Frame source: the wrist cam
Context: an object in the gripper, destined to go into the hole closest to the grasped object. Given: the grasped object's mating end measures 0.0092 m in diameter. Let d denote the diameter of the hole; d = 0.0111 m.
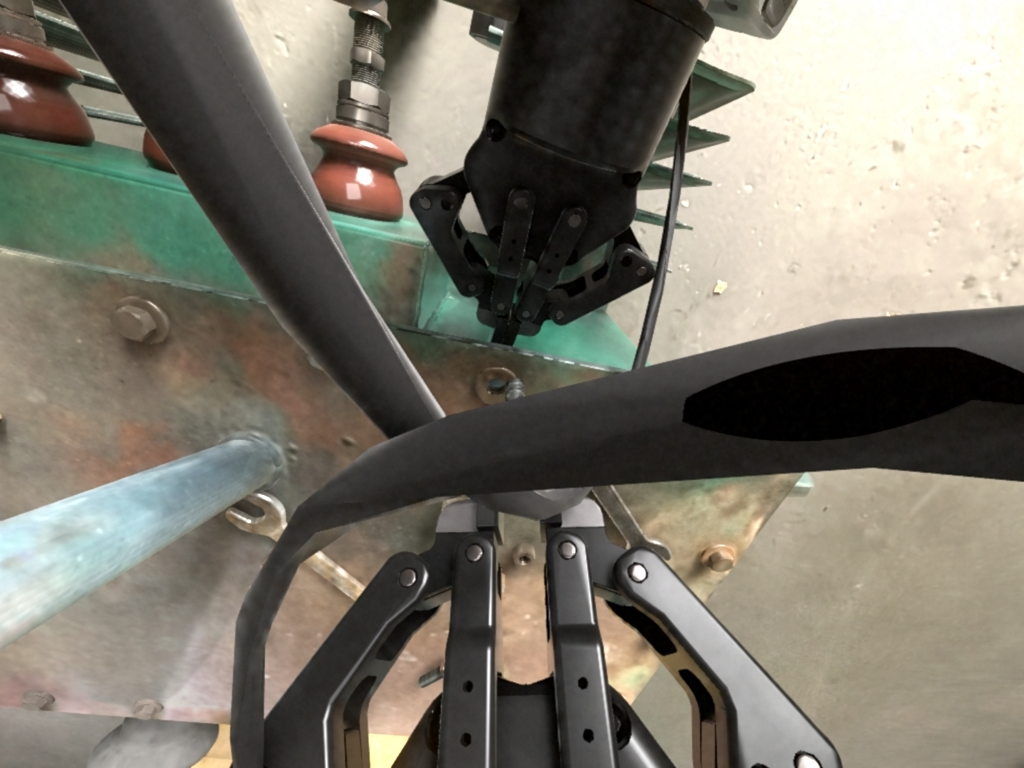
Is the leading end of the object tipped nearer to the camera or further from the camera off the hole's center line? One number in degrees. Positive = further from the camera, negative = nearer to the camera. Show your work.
If it were straight, the object would be seen about 29° from end-on
It's seen about 31° from end-on
Its back end leans 31 - 29 = 2° further from the camera, so its leading end points nearer to the camera
Answer: -2
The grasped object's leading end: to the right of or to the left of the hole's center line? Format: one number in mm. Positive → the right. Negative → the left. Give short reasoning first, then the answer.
Leading end at (514, 385), hole at (496, 387)
Gap along the axis ≈ 26.8 mm
Pushed straight in, it lands at (513, 361)
Its miss has a component of 16.8 px to the right
Scale that way ≈ 1.88 px/mm
Offset = 16.8 / 1.88 = 8.9 mm
Answer: +8.9
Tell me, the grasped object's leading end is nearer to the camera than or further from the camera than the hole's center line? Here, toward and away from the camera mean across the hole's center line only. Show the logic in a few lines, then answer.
Leading end at (514, 385), hole at (496, 387)
Gap along the axis ≈ 26.8 mm
Pushed straight in, it lands at (513, 361)
Its miss has a component of 26.1 px nearer to the camera
Scale that way ≈ 1.68 px/mm
Offset = 26.1 / 1.68 = 15.5 mm
Answer: Nearer
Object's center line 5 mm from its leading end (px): (514, 391)
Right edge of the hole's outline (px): (507, 387)
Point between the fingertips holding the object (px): (517, 433)
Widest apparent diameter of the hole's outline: 21 px
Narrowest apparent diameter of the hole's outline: 18 px
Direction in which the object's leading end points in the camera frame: [-0.02, -0.52, 0.86]
